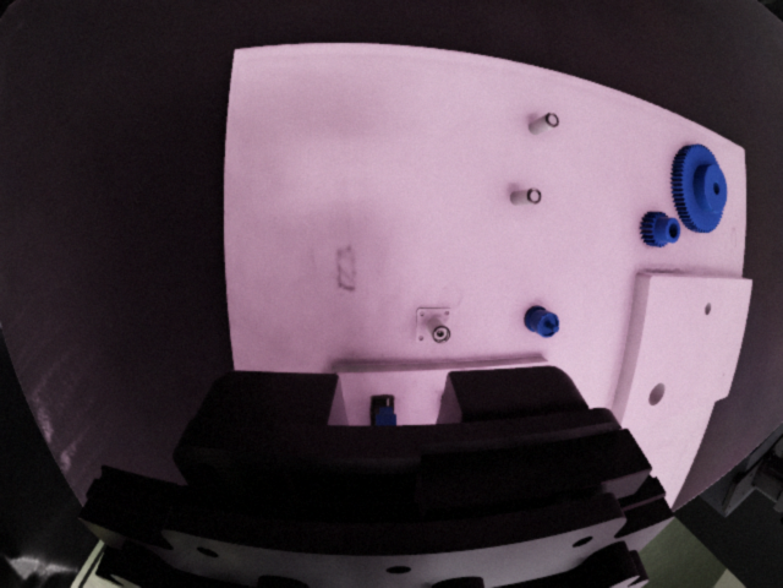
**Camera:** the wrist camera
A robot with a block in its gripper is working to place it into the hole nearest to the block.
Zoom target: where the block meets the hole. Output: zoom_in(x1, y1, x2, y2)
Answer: zoom_in(330, 370, 460, 500)
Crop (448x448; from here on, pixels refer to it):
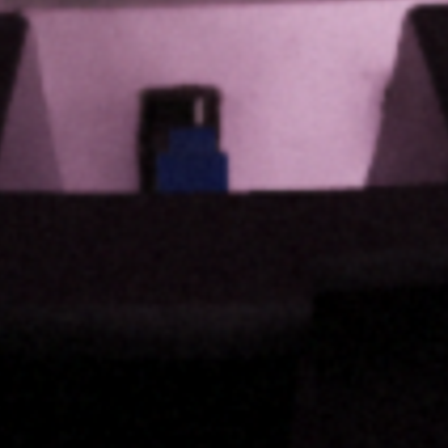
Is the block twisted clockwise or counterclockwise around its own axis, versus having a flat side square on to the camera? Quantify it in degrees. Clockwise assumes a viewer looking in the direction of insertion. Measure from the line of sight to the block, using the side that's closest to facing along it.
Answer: 1° counterclockwise
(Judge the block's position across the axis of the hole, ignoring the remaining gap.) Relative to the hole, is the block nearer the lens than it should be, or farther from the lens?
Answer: Farther
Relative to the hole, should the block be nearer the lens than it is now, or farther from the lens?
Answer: Nearer
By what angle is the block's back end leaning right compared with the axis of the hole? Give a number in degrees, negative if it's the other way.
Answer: -5
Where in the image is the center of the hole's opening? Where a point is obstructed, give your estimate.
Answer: (178, 157)
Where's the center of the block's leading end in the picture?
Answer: (193, 178)
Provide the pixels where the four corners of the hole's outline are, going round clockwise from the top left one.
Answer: (152, 100), (204, 98), (203, 211), (153, 213)
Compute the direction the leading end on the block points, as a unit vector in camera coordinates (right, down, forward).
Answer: [-0.03, -0.19, 0.98]
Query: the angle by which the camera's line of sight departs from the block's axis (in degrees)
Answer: 32
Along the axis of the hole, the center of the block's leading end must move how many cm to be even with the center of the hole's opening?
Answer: 0.24 cm
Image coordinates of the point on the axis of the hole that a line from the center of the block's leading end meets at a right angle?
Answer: (180, 165)
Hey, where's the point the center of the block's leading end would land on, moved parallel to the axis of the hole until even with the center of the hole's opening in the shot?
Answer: (192, 170)
